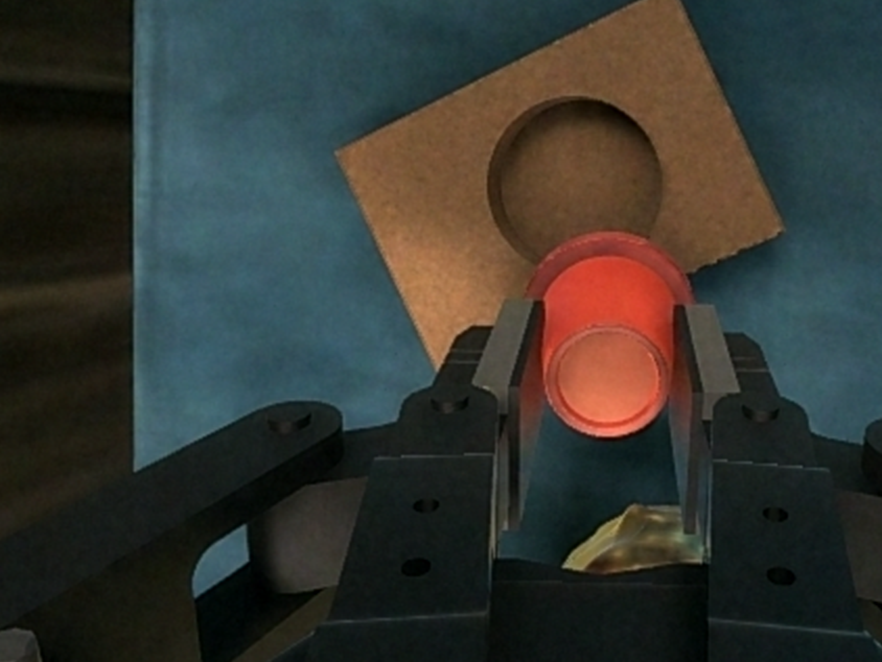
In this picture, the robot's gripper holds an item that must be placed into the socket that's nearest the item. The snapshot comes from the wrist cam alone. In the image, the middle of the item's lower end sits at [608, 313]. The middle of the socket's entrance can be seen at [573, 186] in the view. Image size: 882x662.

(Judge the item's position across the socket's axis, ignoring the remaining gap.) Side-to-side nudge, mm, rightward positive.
-8.0 mm

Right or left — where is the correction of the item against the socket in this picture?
Left

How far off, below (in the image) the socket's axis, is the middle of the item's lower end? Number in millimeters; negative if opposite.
+24.4

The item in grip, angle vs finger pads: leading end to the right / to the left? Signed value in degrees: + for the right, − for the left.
-0.3

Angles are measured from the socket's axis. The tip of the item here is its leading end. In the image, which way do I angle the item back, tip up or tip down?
Tip down

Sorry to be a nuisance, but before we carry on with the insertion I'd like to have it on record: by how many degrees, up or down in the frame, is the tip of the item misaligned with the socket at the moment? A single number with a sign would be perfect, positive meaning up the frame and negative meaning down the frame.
+10.7°
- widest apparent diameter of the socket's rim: 179 px
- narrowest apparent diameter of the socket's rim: 175 px
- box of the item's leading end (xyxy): [522, 230, 694, 392]
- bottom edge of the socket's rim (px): [574, 275]
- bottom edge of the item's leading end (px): [609, 392]
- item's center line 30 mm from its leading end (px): [607, 379]
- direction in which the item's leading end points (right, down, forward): [-0.02, -0.25, 0.97]
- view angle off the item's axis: 20.6°
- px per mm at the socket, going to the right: 4.9

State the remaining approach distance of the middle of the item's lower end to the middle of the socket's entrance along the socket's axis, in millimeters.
Hard to tell when looking along the axis: roughly 0 to 12 mm. A side view would settle it.
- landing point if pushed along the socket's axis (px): [613, 308]
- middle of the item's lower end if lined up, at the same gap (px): [567, 187]
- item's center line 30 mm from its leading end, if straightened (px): [580, 345]
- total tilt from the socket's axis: 13.5°
